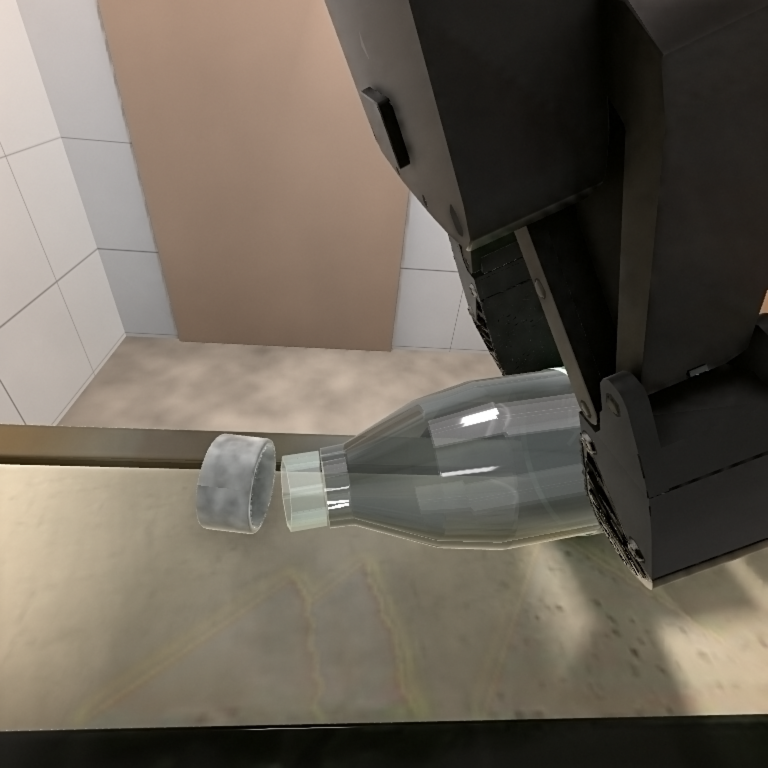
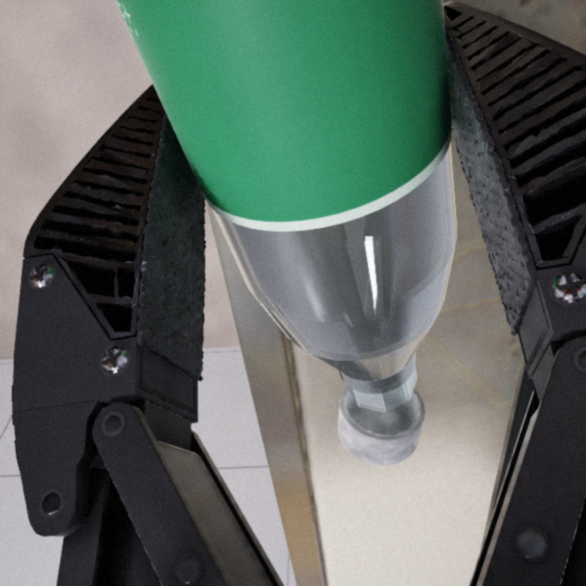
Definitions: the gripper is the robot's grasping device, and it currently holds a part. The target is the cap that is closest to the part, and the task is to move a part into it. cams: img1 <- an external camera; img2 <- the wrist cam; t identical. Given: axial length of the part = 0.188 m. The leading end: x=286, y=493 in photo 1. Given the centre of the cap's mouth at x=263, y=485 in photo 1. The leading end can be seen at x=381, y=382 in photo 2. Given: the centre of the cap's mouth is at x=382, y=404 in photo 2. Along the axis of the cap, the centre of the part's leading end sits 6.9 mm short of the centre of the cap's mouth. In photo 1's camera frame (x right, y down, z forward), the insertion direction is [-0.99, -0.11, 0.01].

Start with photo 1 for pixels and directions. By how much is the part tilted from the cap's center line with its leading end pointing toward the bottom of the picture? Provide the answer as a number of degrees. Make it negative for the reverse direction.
+15

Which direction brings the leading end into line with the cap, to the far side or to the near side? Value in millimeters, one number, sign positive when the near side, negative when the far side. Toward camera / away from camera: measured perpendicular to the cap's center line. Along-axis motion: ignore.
+3.4

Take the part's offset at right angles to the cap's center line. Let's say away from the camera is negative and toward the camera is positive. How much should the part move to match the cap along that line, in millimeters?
+3.4 mm

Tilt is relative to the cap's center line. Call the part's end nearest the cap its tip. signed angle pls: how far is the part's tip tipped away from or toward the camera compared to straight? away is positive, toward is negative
-5°

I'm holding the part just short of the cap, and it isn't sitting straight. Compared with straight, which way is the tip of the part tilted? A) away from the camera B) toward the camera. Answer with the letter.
B

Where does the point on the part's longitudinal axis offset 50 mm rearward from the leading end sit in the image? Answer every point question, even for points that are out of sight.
x=438, y=469

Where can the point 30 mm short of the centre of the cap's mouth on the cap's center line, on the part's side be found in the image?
x=359, y=496

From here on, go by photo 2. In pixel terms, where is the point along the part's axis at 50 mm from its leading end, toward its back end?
x=355, y=279

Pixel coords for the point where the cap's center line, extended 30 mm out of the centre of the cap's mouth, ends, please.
x=393, y=341

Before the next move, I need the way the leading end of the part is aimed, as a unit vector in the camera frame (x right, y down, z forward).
[0.25, 0.68, 0.69]

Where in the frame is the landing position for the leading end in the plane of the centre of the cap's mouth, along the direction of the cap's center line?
x=379, y=395

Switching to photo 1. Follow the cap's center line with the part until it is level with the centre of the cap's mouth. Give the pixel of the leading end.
x=265, y=491

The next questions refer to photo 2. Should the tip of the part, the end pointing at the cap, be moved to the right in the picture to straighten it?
No

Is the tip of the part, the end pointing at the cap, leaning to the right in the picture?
Yes
